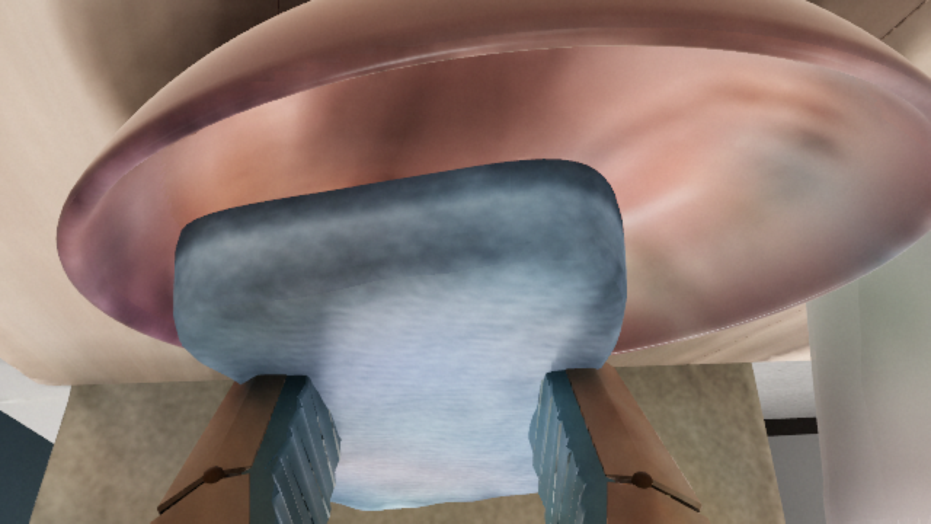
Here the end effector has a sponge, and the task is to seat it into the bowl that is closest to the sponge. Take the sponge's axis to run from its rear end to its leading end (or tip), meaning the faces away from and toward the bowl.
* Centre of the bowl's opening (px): [507, 285]
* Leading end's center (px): [429, 347]
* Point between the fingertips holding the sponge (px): [428, 355]
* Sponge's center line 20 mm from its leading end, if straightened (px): [435, 436]
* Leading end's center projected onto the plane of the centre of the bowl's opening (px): [424, 268]
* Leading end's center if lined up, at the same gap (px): [515, 357]
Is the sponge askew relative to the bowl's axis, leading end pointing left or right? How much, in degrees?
Right, 1°
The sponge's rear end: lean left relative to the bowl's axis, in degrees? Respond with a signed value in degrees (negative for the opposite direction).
1
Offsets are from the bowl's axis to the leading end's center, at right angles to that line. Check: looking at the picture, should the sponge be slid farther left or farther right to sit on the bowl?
Farther right
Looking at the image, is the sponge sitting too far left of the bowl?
Yes
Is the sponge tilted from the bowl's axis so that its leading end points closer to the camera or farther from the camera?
Farther
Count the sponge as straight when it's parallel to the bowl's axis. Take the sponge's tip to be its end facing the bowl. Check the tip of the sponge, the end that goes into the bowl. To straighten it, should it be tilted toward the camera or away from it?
Toward the camera
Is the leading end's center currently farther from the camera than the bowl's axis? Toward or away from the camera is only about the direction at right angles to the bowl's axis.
No
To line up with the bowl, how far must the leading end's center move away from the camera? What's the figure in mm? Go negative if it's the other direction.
18.2
